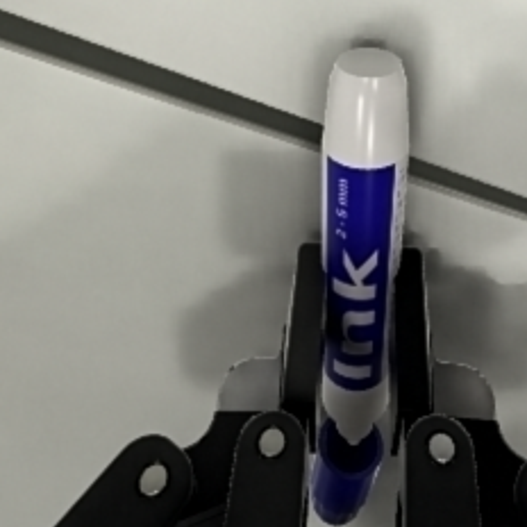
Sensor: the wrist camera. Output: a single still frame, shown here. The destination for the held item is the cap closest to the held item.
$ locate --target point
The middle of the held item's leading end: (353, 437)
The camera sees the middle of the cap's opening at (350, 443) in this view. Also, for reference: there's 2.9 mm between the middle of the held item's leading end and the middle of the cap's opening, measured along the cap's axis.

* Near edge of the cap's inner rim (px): (343, 471)
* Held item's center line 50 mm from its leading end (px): (359, 308)
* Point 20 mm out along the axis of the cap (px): (363, 397)
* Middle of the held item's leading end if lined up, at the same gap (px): (352, 437)
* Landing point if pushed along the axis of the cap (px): (351, 443)
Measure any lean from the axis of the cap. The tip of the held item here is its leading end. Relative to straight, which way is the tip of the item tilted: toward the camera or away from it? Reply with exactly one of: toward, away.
away
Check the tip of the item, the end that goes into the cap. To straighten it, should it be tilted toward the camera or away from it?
Toward the camera
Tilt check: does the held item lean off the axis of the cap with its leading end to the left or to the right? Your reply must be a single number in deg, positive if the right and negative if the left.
8
